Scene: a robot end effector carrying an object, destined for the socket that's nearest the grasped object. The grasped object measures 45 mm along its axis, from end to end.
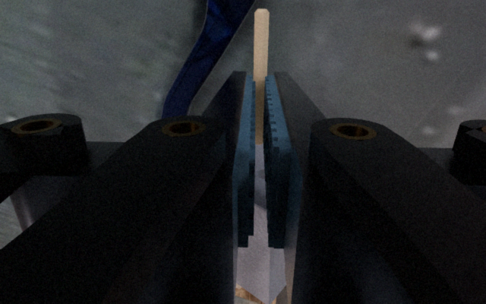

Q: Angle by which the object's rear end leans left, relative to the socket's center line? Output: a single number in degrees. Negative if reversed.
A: -1.4
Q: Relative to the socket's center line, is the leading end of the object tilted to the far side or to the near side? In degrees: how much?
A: 4.8° to the near side
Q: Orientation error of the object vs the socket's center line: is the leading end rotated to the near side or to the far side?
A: Near side
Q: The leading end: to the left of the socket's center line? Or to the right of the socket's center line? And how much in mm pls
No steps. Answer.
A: 2.7 mm left
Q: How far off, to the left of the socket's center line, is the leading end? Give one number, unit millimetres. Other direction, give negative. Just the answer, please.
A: 2.7
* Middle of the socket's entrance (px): (265, 173)
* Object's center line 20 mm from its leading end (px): (259, 89)
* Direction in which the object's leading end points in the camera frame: [0.00, 0.90, 0.44]
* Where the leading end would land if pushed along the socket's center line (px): (258, 174)
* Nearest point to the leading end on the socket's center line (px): (265, 143)
